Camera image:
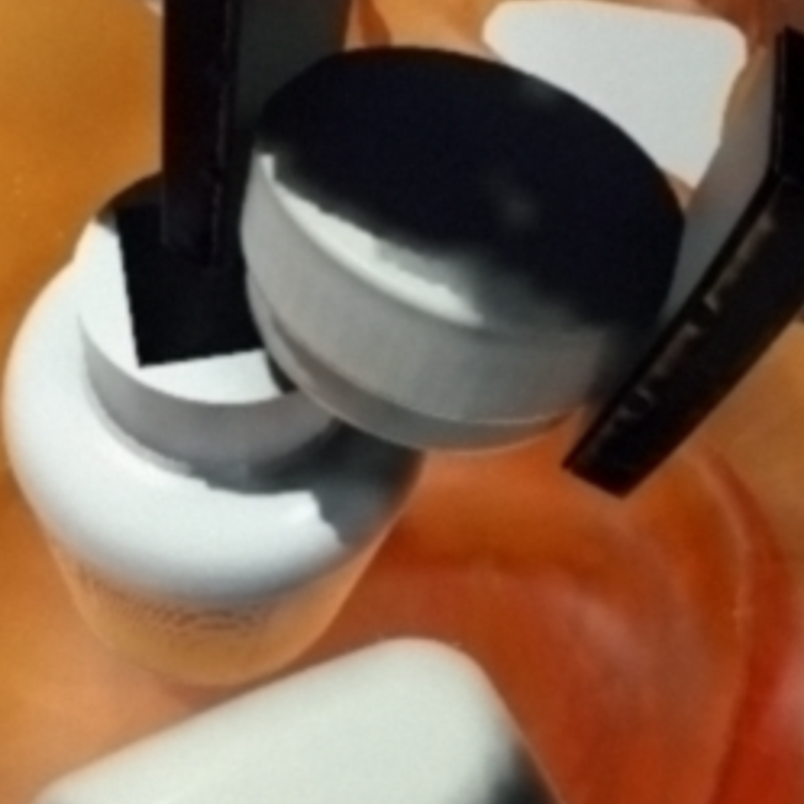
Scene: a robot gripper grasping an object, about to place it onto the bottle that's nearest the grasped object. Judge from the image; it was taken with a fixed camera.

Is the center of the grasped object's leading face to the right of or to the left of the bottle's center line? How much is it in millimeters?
Right, 21 mm

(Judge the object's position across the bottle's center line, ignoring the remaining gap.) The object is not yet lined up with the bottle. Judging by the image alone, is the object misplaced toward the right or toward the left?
Toward the right

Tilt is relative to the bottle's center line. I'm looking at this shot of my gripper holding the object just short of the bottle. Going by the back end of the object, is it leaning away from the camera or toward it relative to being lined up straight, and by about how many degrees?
Away from the camera, 8°

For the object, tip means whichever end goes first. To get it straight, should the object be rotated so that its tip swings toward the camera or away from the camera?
Away from the camera

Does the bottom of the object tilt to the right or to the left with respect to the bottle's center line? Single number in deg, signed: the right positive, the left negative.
-3

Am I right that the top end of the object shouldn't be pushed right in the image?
Yes

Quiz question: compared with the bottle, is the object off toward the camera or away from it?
Toward it

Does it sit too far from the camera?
No.

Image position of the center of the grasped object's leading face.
(430, 297)

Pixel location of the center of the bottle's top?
(225, 268)

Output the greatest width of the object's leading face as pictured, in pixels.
365 px

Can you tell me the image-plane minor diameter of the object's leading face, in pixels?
254 px

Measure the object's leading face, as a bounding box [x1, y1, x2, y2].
[247, 181, 598, 453]

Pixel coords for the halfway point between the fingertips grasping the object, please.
(427, 310)

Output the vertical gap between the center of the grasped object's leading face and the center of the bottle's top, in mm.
4 mm

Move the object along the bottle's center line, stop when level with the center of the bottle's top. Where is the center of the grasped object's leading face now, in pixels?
(421, 321)

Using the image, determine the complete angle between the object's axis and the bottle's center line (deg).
9 degrees
